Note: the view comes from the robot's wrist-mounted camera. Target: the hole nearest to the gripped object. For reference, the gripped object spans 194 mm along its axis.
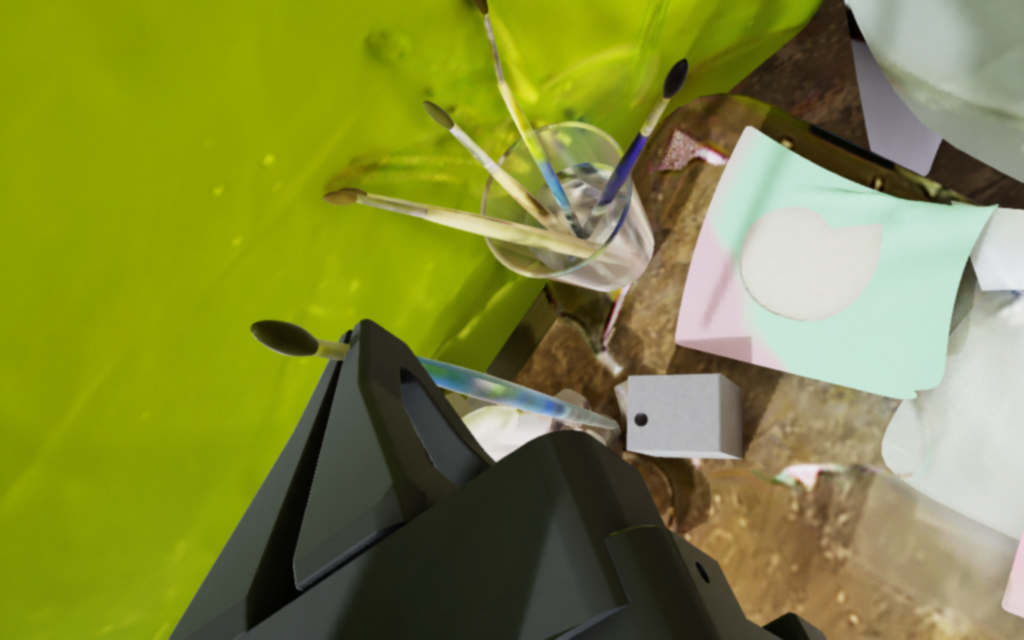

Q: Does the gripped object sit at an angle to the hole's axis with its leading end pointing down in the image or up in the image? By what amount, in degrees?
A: 0°
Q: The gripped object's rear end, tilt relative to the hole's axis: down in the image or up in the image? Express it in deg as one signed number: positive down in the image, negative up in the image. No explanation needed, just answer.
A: 0
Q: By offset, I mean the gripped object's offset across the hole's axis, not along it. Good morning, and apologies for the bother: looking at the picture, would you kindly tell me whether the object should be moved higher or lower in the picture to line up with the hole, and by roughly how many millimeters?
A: Higher, by 5.7 mm
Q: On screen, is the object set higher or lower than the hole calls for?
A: lower
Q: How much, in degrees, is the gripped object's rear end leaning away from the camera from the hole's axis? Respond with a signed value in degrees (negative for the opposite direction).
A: -1
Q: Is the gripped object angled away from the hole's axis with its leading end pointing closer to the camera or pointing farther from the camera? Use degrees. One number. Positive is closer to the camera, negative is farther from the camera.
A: -1
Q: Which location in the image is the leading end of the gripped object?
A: (612, 424)
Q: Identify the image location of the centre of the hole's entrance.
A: (641, 419)
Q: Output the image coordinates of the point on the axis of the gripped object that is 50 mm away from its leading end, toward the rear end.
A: (565, 411)
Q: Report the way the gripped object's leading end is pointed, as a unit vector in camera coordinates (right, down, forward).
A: [0.44, 0.21, 0.87]
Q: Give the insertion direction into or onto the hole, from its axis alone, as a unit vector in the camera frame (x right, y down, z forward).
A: [0.46, 0.22, 0.86]
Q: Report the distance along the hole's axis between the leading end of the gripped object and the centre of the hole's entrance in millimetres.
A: 34.1 mm
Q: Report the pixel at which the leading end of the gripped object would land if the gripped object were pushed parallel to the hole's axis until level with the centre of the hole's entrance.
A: (639, 432)
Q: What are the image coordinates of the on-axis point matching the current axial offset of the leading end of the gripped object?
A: (614, 410)
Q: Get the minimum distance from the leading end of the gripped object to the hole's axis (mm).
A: 5.9 mm
